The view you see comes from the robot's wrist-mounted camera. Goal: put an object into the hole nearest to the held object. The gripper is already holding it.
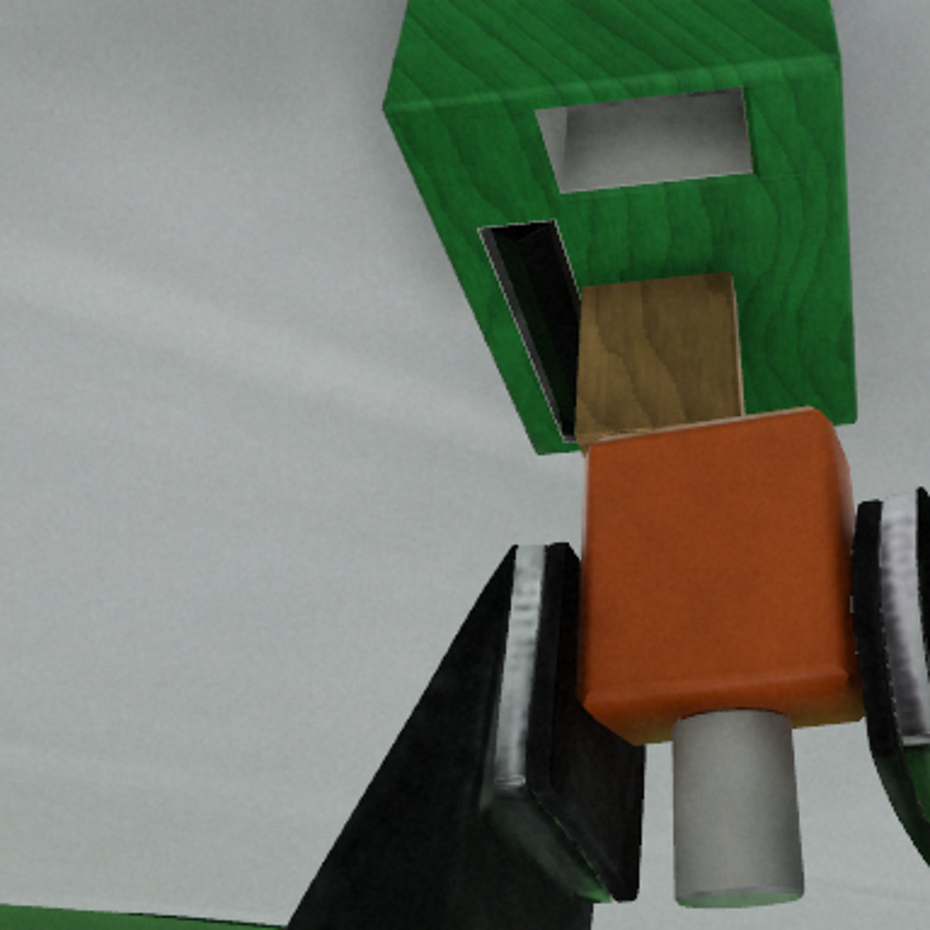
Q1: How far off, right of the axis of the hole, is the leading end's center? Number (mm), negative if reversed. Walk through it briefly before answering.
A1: Leading end at (717, 442), hole at (647, 146)
Gap along the axis ≈ 43.1 mm
Pushed straight in, it lands at (700, 125)
Its miss has a component of 53.6 px right
Scale that way ≈ 7.86 px/mm
Offset = 53.6 / 7.86 = 6.8 mm
So: 6.8
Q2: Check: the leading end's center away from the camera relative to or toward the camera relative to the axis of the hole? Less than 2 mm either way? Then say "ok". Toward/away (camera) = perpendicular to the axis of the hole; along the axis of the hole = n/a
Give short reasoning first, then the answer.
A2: Leading end at (717, 442), hole at (647, 146)
Gap along the axis ≈ 43.1 mm
Pushed straight in, it lands at (700, 125)
Its miss has a component of 19.3 px toward the camera
Scale that way ≈ 5.42 px/mm
Offset = 19.3 / 5.42 = 3.6 mm
So: toward
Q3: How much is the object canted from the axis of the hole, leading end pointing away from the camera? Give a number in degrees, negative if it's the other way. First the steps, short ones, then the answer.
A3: Leading end at (717, 442)
30 mm back along its center line: (735, 807)
If it were straight, that would be at (737, 799)
The difference has a component of 9.4 px away from the camera
At about 3.62 px/mm, that's 9.4 / 3.62 = 2.6 mm
Its rear end leans asin(2.6 / 30) = 5° that way, so its leading end points toward the camera
So: -5
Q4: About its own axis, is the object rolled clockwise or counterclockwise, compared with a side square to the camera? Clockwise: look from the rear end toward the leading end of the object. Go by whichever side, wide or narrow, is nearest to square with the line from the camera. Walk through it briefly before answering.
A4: Across its leading end, its midline runs from (605, 459) to (833, 425)
Square to the camera, that would run from (600, 448) to (834, 436)
So it's rolled about 13° counterclockwise
So: counterclockwise
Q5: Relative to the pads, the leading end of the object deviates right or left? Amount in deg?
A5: 0 degrees
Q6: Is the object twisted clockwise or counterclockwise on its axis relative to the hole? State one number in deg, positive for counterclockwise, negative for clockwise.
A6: 8
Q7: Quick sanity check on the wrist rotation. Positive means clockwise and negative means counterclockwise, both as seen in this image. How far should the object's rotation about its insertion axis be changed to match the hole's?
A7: 8°
